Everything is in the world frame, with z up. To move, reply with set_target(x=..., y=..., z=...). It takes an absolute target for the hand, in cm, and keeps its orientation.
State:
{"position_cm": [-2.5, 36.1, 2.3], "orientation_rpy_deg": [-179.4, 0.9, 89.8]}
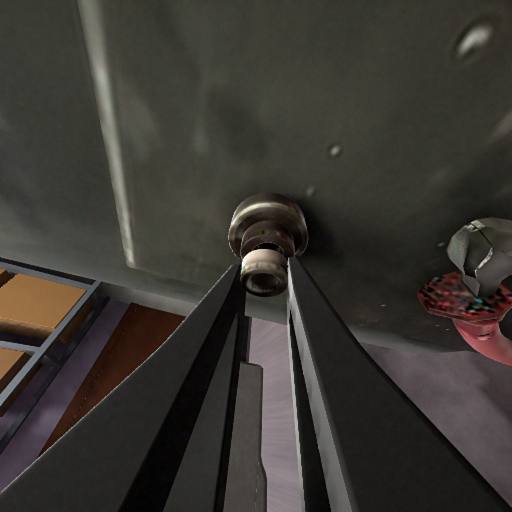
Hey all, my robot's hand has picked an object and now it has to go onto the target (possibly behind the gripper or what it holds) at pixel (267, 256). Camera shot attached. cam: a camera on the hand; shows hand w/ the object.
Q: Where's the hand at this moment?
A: [-2.5, 36.1, 2.3]
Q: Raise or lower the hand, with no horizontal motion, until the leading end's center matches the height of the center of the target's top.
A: set_target(x=-2.5, y=36.1, z=2.2)
